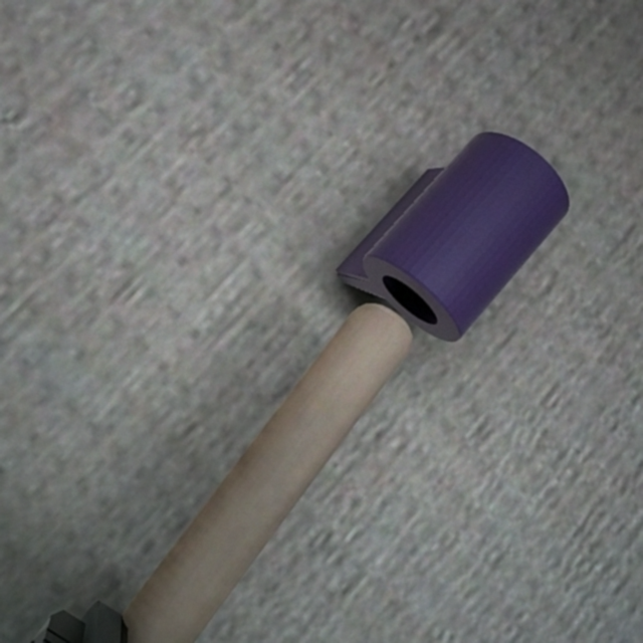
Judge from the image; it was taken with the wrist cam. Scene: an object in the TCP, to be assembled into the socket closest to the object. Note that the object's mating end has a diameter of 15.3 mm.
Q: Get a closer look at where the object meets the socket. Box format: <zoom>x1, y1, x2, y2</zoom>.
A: <zoom>190, 150, 500, 460</zoom>
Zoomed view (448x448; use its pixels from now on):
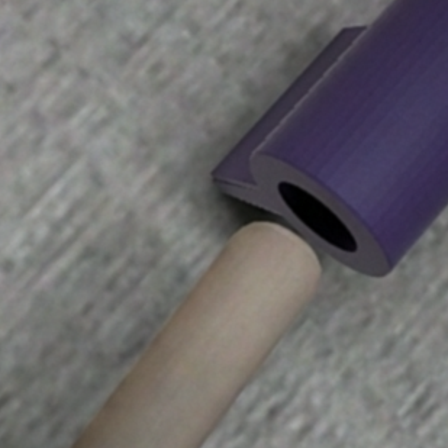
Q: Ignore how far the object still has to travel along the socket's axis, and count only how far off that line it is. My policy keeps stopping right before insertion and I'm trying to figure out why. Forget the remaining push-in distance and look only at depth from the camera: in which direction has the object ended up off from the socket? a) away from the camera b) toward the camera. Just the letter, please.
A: b
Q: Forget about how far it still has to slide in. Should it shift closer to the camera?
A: No
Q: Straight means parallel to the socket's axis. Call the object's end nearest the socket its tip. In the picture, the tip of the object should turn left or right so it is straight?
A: right
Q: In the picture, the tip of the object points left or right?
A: left
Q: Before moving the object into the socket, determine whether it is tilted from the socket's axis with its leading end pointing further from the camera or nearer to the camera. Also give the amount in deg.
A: 0.4 deg nearer
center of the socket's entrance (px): (316, 217)
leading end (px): (292, 240)
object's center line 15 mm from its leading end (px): (234, 319)
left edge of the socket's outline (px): (277, 183)
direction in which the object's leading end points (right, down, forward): [0.59, -0.79, 0.17]
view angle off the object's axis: 76.4 deg
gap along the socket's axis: 7.7 mm
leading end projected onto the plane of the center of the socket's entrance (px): (325, 202)
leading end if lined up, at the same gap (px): (285, 252)
